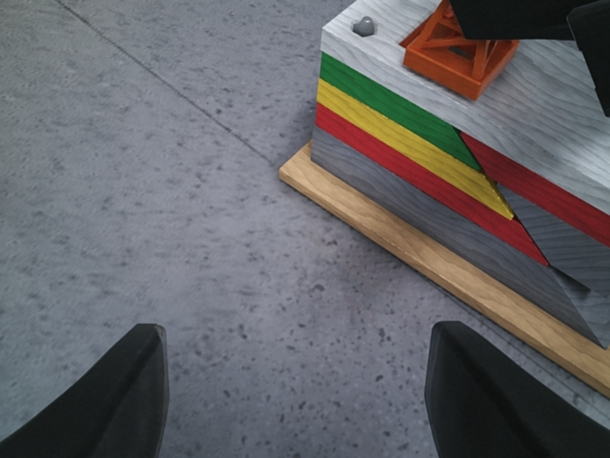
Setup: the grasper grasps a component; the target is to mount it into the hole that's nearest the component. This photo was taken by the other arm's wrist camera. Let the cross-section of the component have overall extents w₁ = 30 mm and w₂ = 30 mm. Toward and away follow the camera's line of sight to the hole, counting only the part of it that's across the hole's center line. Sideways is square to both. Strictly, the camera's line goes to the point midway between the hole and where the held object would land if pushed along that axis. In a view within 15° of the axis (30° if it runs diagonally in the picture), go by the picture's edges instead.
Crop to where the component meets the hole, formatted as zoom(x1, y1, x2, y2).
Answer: zoom(380, 0, 590, 210)
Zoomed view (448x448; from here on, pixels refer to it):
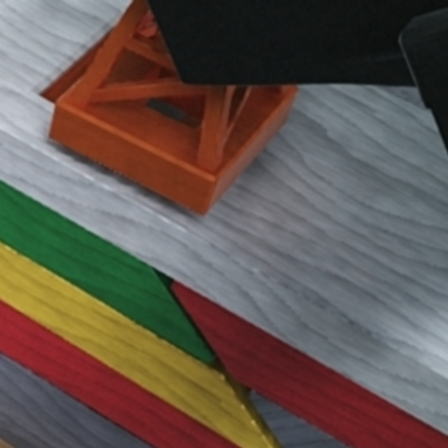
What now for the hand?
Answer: Shift the component 4 mm left and 14 mm away from the camera. Then push it straight in.
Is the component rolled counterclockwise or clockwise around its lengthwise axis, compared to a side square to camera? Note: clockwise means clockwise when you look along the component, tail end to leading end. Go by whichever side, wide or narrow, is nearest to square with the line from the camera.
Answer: clockwise
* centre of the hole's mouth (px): (157, 87)
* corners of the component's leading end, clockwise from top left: (45, 140), (134, 54), (285, 125), (202, 219)
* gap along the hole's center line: 2 mm
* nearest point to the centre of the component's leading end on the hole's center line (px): (160, 77)
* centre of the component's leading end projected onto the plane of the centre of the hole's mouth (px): (163, 141)
